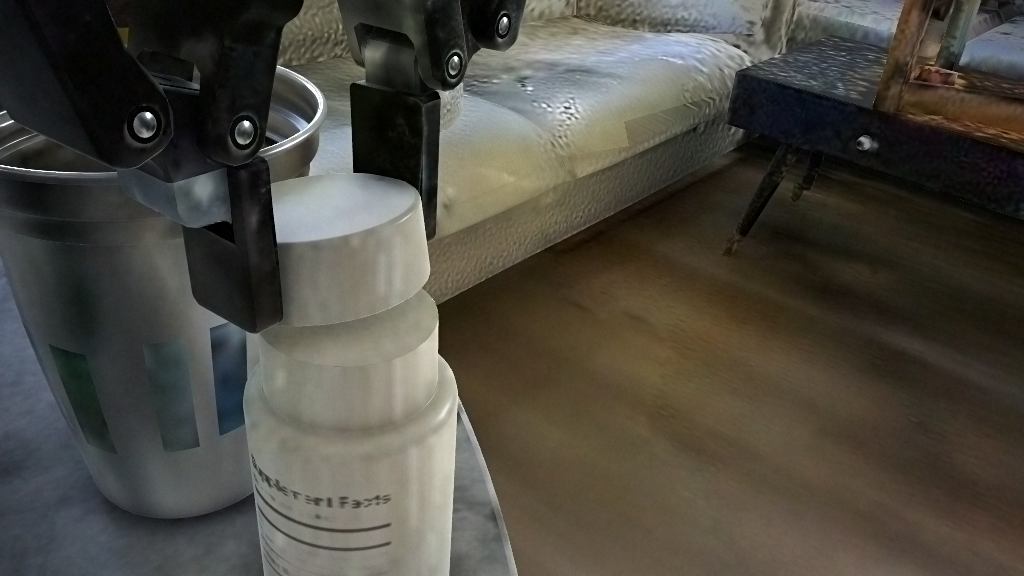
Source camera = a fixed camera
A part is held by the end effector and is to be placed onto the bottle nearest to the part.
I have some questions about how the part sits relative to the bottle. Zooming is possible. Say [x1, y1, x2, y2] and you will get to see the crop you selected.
[120, 10, 530, 420]
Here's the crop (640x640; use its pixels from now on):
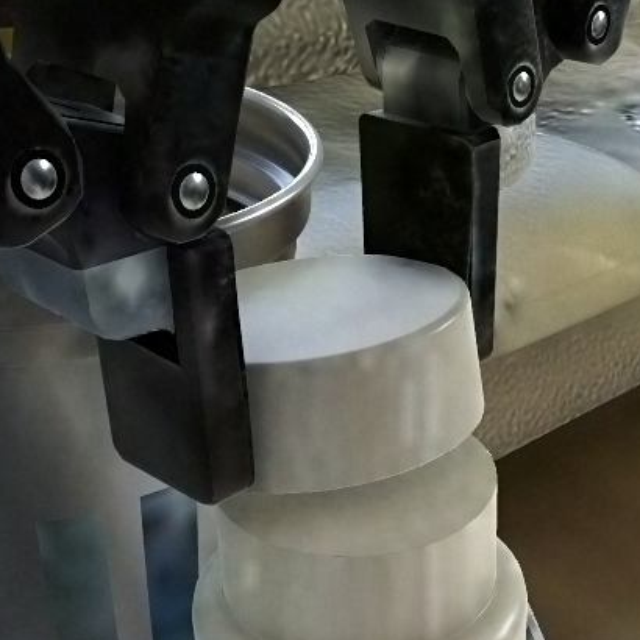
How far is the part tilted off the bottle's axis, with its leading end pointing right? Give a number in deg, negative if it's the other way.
6.9
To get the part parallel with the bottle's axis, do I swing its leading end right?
no
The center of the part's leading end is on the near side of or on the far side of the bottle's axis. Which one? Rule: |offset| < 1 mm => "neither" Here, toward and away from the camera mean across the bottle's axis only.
far side
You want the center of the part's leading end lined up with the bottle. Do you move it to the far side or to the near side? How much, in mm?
near side, 4.3 mm
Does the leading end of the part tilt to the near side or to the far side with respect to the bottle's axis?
near side
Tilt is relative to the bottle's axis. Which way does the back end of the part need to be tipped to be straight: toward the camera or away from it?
The back end needs to be tipped toward the camera.
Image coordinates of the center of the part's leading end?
[328, 421]
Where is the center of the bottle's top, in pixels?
[356, 472]
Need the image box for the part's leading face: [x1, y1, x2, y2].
[168, 362, 483, 495]
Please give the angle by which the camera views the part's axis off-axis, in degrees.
66.3 deg
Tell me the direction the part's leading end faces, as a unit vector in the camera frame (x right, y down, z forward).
[0.07, 0.90, 0.43]
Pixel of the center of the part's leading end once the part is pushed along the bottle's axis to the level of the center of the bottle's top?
[330, 458]
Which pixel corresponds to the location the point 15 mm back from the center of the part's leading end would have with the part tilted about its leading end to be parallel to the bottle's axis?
[324, 331]
